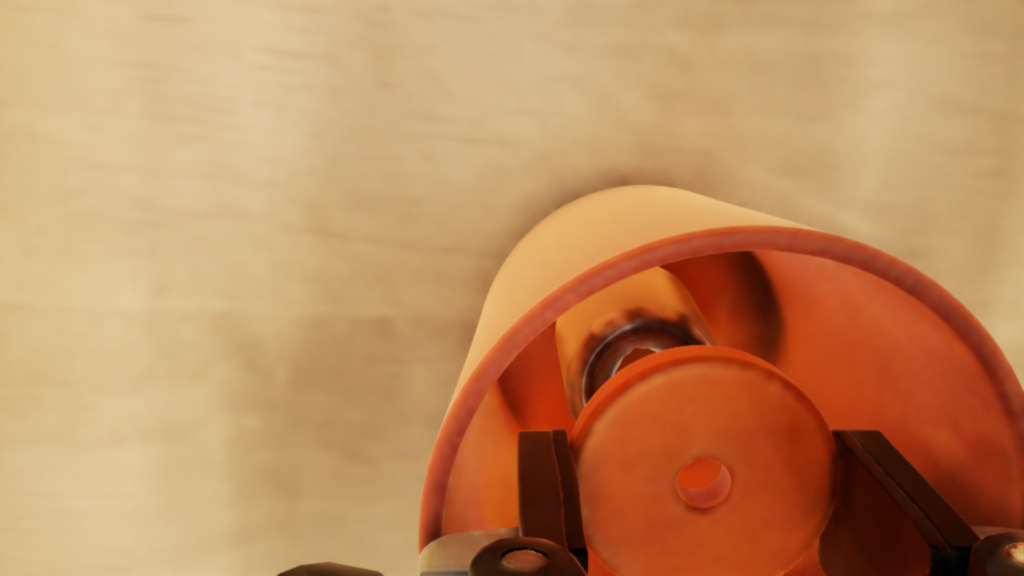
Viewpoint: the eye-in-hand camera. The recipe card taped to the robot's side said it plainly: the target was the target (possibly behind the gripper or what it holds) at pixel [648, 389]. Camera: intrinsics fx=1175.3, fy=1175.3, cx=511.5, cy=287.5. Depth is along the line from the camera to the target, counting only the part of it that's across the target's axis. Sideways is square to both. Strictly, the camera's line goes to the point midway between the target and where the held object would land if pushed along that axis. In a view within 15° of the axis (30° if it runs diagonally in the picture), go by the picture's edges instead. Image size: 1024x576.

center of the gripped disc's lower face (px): (694, 463)
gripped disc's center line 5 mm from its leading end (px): (701, 477)
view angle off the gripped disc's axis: 25 degrees
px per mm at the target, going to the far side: 5.6
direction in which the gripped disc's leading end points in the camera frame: [-0.04, -0.25, 0.97]
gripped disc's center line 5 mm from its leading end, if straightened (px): (701, 478)
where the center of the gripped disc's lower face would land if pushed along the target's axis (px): (665, 395)
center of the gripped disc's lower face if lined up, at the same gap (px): (675, 457)

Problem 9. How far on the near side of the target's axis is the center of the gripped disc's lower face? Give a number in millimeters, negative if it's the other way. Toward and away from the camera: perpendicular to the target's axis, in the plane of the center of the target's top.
-2.1

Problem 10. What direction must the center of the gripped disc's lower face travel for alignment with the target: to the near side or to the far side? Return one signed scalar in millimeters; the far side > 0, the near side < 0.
-2.1

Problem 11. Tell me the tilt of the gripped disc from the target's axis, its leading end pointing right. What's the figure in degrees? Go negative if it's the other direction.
-1

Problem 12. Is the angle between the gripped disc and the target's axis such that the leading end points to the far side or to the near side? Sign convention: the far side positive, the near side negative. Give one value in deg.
1

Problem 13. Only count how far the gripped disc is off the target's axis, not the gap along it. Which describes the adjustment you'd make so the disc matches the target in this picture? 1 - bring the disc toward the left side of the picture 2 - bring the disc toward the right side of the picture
1
